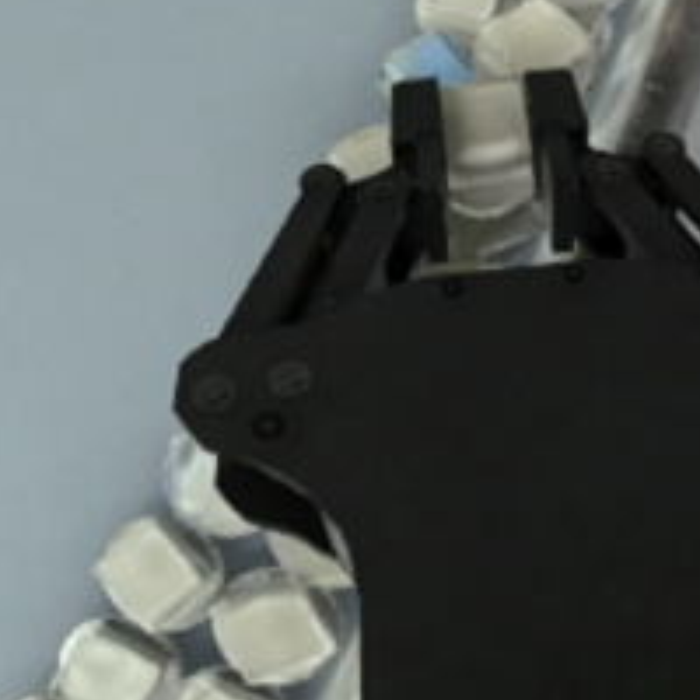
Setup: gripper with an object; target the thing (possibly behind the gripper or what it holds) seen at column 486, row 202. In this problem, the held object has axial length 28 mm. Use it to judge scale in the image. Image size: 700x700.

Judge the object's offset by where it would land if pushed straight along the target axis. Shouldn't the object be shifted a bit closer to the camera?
Yes
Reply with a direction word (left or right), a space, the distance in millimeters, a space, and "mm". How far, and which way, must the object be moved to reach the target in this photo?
right 1.7 mm
